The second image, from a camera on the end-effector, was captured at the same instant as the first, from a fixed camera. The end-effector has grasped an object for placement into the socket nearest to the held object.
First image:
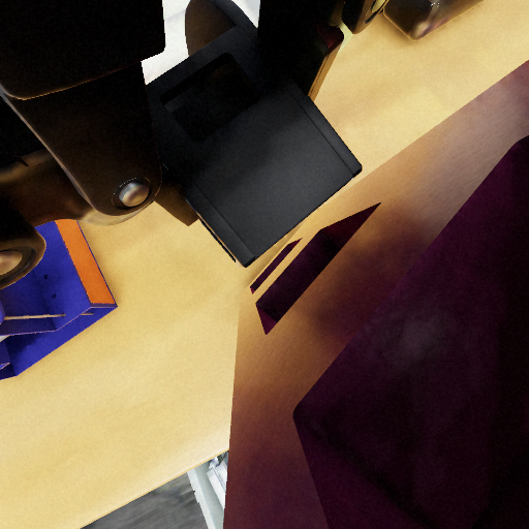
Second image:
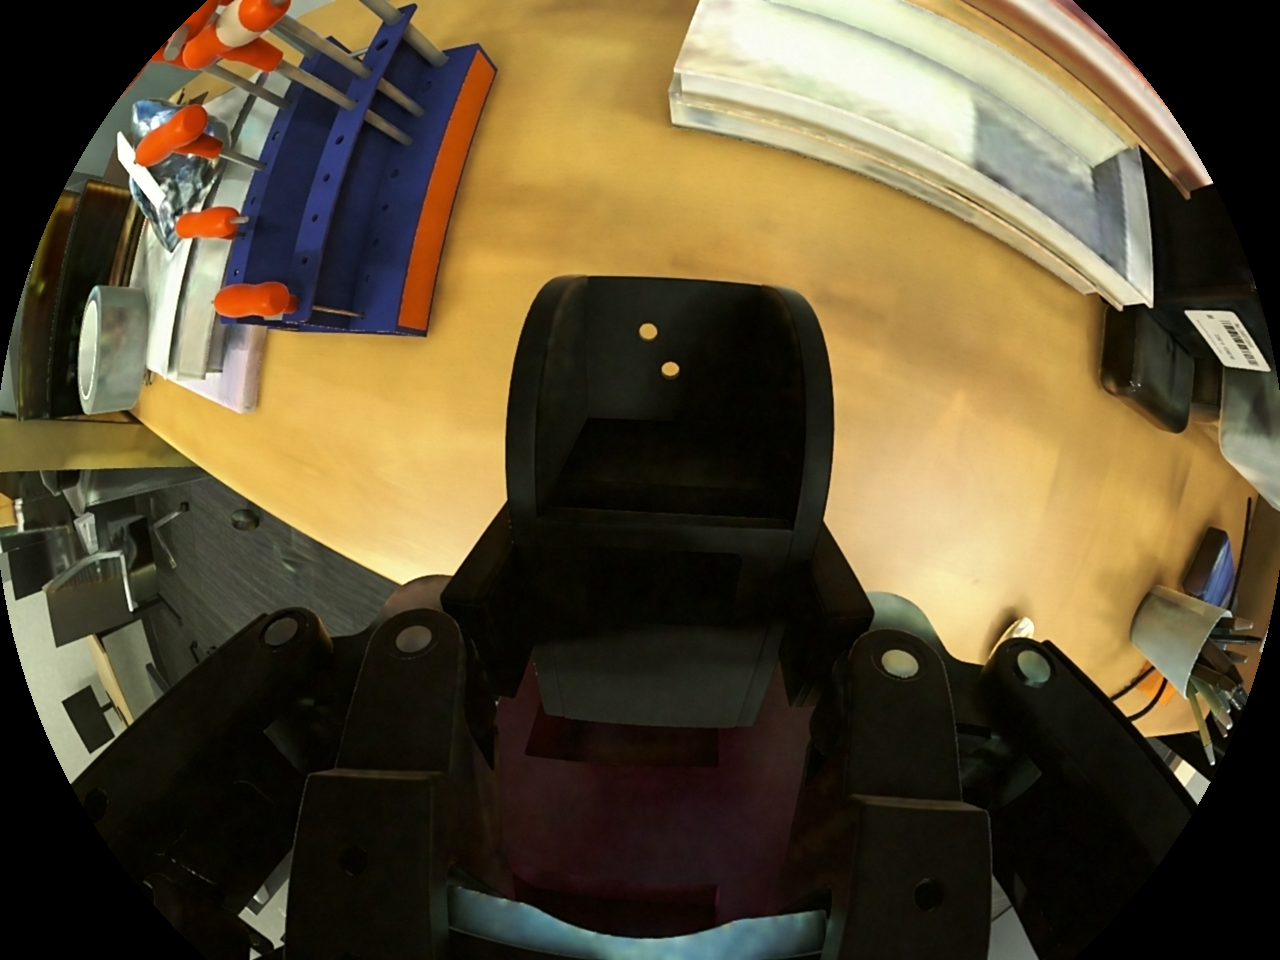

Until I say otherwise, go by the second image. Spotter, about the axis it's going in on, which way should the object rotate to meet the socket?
Clockwise

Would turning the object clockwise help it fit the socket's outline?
Yes.

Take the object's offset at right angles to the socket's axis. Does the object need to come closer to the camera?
Yes.

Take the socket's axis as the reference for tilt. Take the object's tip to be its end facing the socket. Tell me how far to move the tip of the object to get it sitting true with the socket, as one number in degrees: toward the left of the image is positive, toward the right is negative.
-7.9°

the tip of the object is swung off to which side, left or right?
left

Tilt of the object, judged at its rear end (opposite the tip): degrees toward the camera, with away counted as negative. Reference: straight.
1.9°

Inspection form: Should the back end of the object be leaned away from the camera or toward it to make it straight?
The back end should be leaned 1.9° away from the camera.

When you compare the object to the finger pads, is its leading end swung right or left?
Left
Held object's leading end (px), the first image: (288, 231)
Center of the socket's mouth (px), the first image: (301, 266)
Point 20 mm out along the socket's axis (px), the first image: (260, 228)
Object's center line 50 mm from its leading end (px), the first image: (200, 123)
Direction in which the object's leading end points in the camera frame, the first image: [0.64, 0.77, 0.06]
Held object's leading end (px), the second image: (653, 649)
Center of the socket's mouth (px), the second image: (630, 687)
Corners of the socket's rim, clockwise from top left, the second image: (565, 624), (717, 623), (721, 766), (523, 755)
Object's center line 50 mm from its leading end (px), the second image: (666, 463)
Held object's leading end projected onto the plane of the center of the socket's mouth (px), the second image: (657, 677)
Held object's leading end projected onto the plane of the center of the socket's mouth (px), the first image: (310, 252)

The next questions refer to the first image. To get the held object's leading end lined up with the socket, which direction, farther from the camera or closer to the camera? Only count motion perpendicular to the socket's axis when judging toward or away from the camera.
Closer

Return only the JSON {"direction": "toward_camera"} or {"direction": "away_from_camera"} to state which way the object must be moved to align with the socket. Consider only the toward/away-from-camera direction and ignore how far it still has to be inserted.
{"direction": "toward_camera"}
